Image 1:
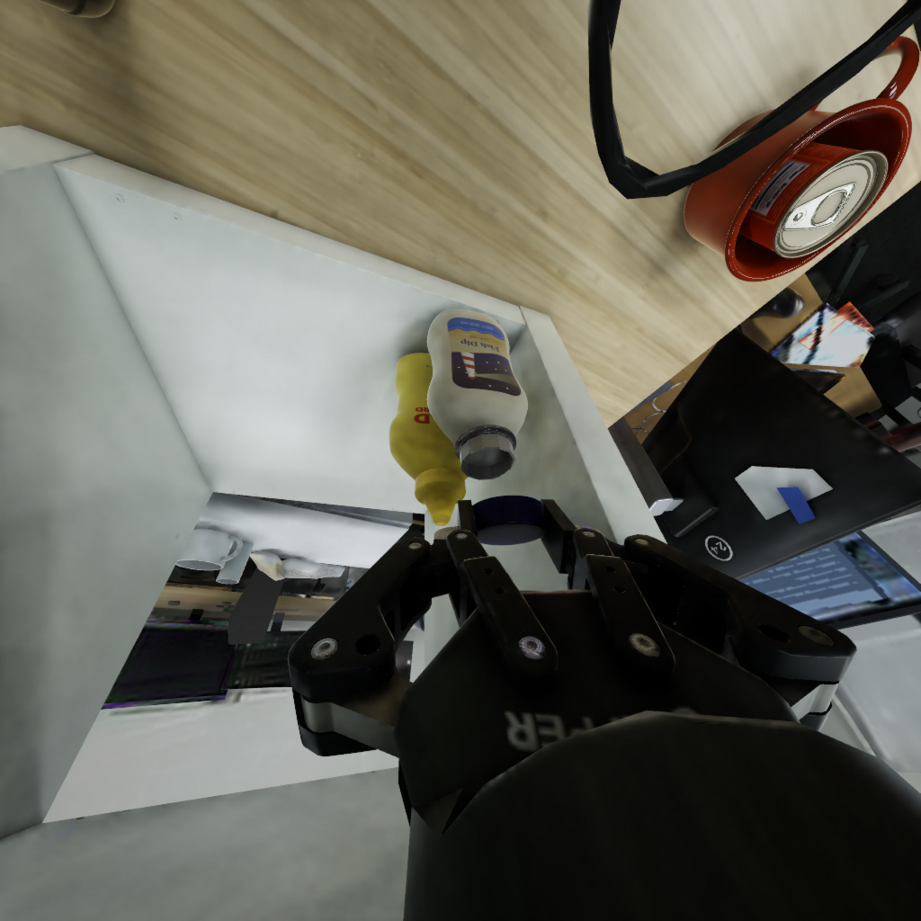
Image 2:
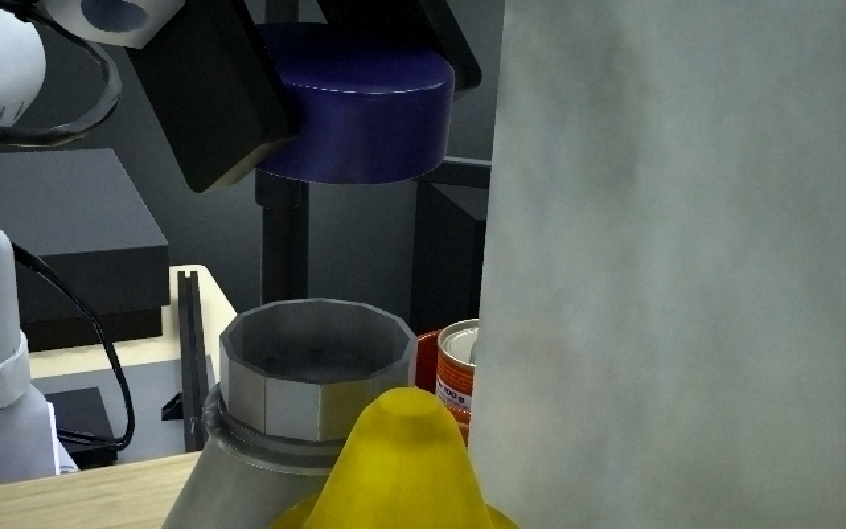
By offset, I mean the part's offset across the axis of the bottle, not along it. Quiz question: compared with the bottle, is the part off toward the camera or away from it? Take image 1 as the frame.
Toward it

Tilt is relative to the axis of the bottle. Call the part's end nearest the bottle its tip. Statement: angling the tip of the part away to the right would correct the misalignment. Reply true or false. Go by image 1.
false

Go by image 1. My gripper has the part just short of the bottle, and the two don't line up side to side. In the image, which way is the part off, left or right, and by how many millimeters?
Right, 5.4 mm

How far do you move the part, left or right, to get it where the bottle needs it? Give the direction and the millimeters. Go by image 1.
5.4 mm left

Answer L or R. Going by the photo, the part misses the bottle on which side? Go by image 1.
R

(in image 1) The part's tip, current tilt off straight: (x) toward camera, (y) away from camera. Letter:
x

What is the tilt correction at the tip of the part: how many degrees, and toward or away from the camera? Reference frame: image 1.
7° away from the camera
